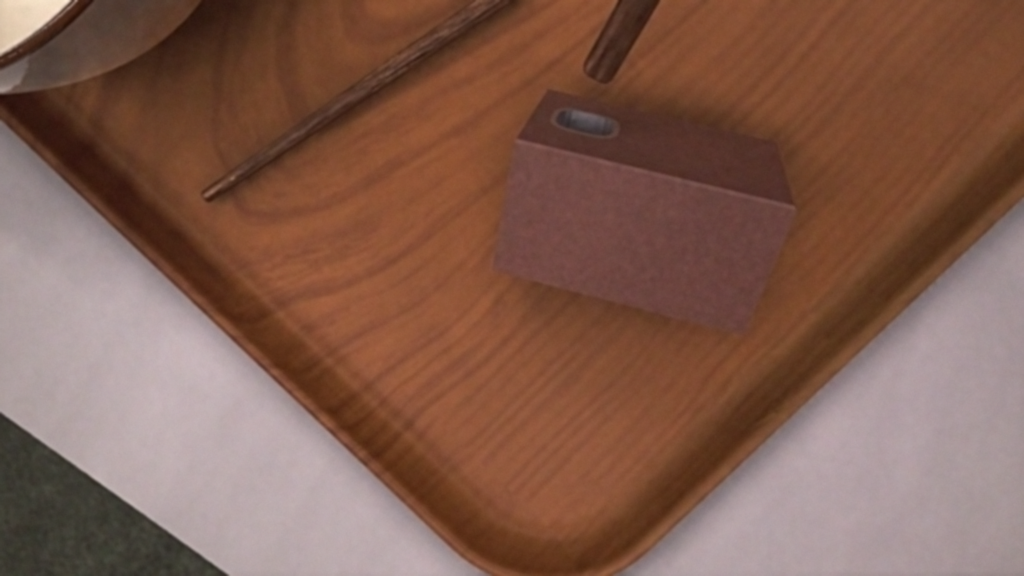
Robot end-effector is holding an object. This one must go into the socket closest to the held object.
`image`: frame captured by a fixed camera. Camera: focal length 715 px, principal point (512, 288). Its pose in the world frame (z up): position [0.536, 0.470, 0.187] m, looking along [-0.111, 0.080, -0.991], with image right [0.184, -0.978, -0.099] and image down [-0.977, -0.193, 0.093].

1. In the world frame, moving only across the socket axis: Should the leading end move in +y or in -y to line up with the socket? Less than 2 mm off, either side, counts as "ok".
ok
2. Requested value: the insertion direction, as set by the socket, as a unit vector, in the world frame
[-0.90, 0.04, -0.44]
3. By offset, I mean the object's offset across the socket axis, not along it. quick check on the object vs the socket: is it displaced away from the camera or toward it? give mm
toward the camera, 4.5 mm
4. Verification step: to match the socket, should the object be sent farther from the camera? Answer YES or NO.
YES
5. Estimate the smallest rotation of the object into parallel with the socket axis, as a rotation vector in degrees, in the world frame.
[-7, 14, 15]
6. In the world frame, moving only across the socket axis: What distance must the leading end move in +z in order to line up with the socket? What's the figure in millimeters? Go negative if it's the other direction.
-4.0
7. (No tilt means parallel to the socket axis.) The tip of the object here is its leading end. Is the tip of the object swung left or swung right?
It's swung left.
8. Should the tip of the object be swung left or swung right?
It should be swung right.
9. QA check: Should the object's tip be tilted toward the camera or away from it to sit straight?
The tip should be tilted 15° toward the camera.
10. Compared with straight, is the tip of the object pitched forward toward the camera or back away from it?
The tip is pitched back away from the camera.
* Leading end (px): (596, 73)
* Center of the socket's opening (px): (585, 122)
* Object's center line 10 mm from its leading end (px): (623, 26)
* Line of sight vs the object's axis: 61 deg
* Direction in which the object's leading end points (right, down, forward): [-0.37, 0.58, 0.72]
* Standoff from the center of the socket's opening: 11.0 mm
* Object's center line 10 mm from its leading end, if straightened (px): (610, 16)
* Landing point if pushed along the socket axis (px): (583, 130)
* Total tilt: 21 deg
